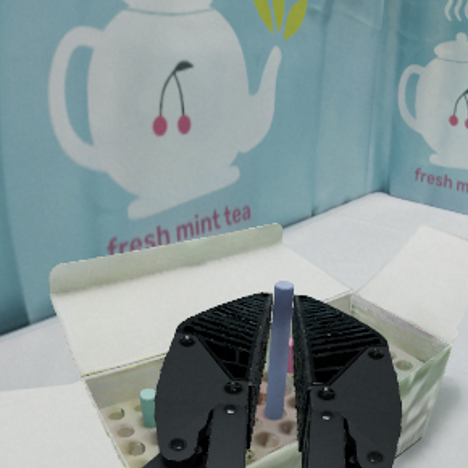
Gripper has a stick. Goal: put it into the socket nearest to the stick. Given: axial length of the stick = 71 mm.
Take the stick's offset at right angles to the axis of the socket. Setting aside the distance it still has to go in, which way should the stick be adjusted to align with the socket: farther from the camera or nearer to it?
Farther
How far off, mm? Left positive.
1.8 mm
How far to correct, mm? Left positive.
-1.8 mm
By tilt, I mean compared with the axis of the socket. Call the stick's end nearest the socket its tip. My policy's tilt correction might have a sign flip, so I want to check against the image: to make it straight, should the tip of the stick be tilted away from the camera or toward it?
The tip should be tilted away from the camera.
